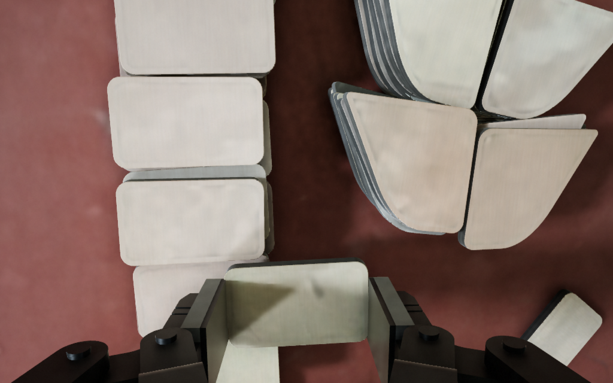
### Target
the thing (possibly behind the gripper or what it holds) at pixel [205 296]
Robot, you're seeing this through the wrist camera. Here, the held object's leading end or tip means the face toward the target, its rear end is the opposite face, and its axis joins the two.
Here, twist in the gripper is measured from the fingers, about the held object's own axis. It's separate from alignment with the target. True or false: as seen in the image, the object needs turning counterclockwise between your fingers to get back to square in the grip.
False
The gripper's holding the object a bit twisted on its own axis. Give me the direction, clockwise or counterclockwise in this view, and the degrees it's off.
Counterclockwise, 3°
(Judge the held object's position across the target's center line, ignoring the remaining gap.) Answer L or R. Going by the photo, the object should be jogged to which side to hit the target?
L
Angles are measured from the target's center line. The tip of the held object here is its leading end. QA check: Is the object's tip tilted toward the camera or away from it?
The tip is tilted 2° away from the camera.
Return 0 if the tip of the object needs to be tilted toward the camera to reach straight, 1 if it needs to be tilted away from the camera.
0
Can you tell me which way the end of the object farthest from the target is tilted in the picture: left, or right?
Left
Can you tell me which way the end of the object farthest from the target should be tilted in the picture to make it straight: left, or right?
Right
